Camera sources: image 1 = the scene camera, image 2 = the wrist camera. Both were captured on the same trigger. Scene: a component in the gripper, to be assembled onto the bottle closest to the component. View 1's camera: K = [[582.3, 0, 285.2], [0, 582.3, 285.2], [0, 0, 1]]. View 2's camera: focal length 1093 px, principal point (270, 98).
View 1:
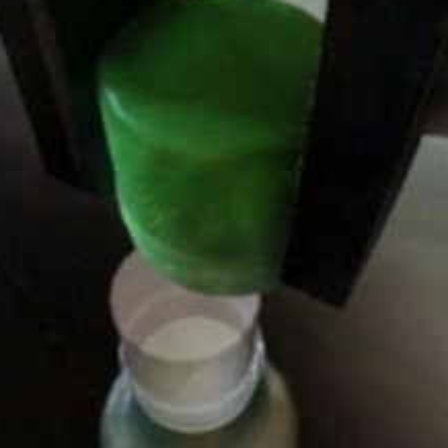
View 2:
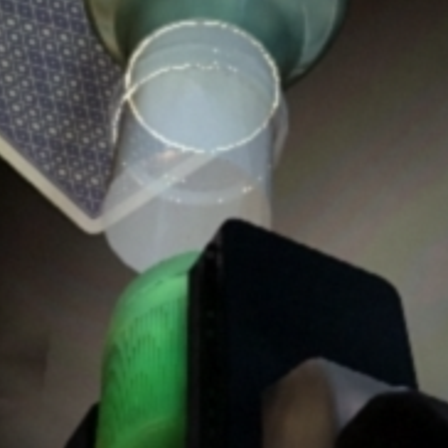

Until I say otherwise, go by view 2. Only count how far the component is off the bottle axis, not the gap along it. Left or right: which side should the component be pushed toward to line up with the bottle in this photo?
left
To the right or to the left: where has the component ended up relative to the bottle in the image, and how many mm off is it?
To the right, 5.1 mm
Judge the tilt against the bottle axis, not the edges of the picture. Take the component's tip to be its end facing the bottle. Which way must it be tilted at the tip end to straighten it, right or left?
right
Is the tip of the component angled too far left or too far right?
Too far left
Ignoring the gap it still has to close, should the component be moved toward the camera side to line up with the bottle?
Yes
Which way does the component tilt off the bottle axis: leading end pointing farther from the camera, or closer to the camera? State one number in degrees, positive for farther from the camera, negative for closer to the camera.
0
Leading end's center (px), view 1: (229, 213)
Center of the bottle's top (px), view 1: (186, 292)
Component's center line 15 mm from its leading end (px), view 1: (230, 123)
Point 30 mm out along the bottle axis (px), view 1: (170, 145)
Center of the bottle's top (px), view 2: (186, 222)
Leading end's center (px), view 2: (219, 331)
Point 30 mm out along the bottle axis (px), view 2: (163, 411)
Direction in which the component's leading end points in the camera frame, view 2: [-0.05, -0.52, 0.85]
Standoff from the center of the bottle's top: 12.6 mm
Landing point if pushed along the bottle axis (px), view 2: (224, 260)
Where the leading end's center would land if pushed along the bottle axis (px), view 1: (228, 264)
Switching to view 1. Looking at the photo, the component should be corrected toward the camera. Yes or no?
Yes
